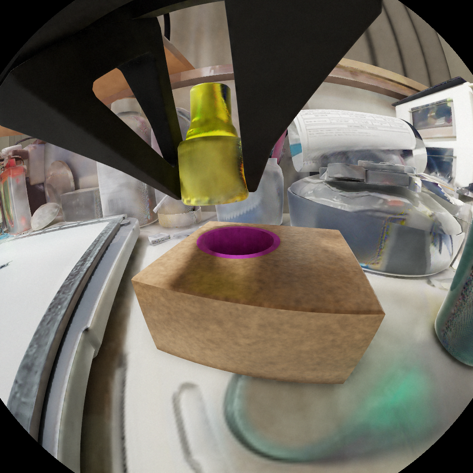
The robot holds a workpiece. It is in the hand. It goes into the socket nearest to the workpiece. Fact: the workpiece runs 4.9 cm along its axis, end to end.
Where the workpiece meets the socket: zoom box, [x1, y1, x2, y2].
[110, 60, 360, 310]
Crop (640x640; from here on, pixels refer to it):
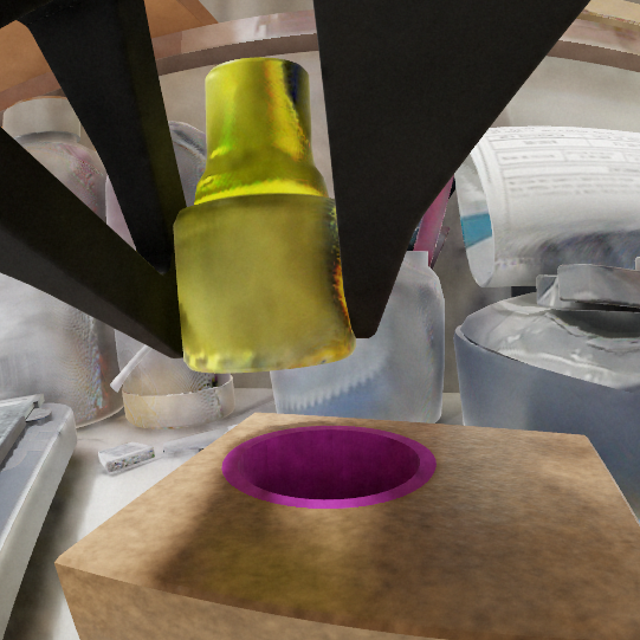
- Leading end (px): (269, 357)
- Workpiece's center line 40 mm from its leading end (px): (257, 118)
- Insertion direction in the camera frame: [0.02, 0.94, 0.35]
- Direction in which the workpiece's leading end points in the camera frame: [0.04, 0.94, 0.34]
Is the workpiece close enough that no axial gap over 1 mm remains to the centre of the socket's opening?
No
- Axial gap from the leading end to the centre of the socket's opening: 15 mm
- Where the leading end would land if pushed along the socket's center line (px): (274, 445)
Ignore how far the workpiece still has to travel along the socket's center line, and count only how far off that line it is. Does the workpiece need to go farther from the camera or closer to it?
Closer to the camera, by 7 mm.
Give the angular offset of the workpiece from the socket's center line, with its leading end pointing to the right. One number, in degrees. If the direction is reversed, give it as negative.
1.3
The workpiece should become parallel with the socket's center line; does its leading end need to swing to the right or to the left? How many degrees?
Left, 1.3°
